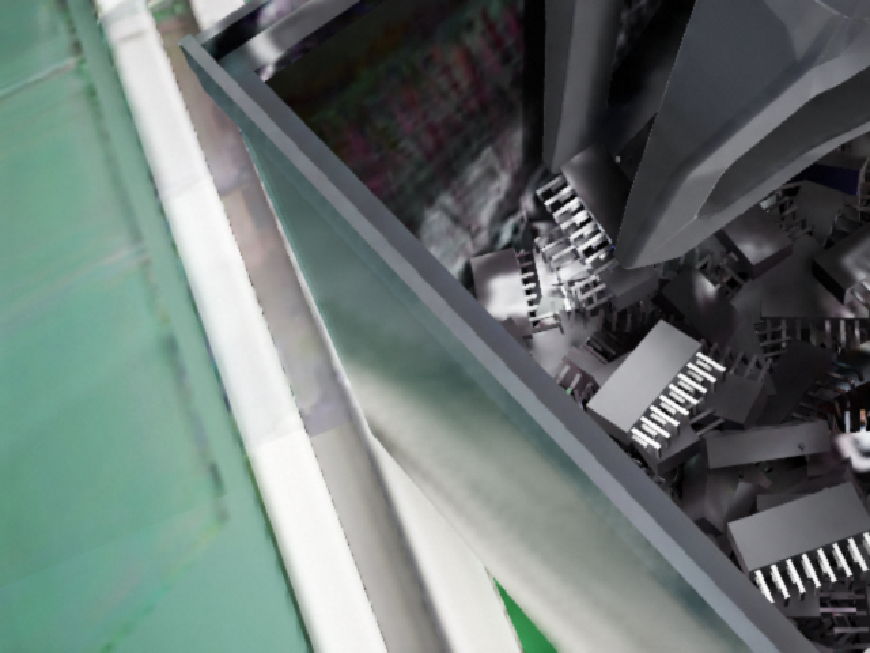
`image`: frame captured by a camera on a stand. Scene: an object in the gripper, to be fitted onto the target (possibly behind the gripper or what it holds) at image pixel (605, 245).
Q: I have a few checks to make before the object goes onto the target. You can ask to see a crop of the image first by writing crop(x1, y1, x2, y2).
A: crop(450, 140, 680, 370)
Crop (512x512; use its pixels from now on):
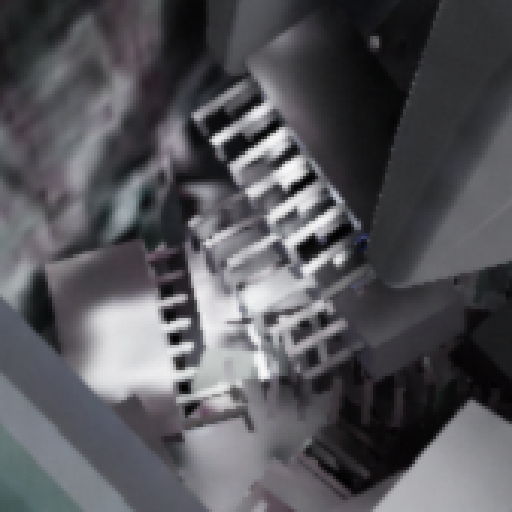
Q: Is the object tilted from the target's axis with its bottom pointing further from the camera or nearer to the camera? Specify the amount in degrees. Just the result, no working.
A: 18 deg further
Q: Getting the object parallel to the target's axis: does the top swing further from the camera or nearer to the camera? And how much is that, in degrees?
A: 18 deg further
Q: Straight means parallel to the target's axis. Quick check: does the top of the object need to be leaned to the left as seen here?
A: No.
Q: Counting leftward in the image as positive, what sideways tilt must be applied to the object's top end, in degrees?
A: -4°
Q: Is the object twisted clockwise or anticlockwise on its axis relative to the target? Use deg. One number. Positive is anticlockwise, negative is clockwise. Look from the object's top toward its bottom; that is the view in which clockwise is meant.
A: 0
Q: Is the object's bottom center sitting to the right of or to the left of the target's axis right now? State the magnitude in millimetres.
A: 0.2 mm left
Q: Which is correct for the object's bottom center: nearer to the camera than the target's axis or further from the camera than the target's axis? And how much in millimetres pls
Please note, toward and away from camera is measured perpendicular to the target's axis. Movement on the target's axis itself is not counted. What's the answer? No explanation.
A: 0.0 mm
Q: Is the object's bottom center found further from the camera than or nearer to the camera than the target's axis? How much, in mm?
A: 0.0 mm
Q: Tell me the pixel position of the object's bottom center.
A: (338, 170)
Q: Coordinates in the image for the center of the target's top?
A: (347, 234)
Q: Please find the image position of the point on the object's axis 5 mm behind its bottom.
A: (331, 151)
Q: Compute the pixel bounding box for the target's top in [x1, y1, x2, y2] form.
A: [234, 123, 464, 350]
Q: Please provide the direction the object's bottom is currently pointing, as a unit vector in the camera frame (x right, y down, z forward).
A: [0.21, 0.22, 0.95]
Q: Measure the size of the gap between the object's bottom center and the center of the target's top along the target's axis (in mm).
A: 8.8
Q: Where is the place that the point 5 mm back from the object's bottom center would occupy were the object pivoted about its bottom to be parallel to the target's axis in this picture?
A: (334, 133)
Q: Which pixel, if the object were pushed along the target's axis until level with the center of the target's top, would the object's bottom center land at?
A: (345, 234)
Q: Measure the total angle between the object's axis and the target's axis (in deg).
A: 18
